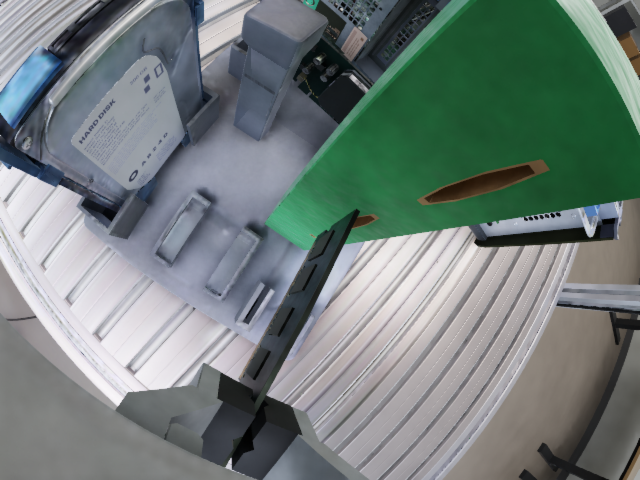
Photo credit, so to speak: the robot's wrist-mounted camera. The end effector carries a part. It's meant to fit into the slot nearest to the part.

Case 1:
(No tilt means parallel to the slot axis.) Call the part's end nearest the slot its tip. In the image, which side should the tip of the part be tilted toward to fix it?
Right
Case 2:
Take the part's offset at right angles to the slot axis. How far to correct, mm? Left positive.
-5 mm
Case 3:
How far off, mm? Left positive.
5 mm
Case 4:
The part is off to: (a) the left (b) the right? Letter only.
a
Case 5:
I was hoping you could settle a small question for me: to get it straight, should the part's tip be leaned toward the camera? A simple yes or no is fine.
Yes
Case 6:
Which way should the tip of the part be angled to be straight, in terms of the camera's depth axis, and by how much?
Toward the camera, 13°
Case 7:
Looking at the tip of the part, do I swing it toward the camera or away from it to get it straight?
Toward
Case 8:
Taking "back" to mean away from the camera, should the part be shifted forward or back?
back
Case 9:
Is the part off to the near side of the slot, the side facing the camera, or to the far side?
near
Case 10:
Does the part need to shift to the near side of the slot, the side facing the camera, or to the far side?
far
